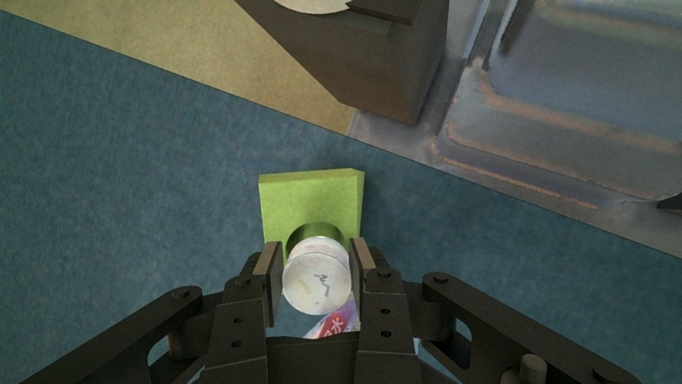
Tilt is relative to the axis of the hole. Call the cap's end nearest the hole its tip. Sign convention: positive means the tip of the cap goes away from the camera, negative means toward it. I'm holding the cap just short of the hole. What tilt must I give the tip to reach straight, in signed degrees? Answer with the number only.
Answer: -9
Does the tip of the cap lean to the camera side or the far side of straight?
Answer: It leans to the far side, by 9°.
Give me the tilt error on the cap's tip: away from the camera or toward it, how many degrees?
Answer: Away from the camera, 9°
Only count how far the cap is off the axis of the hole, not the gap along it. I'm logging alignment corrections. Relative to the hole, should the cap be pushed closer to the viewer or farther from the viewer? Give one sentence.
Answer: It should be pushed closer to the viewer.
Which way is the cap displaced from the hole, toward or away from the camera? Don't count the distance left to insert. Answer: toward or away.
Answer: away
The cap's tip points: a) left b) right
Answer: b
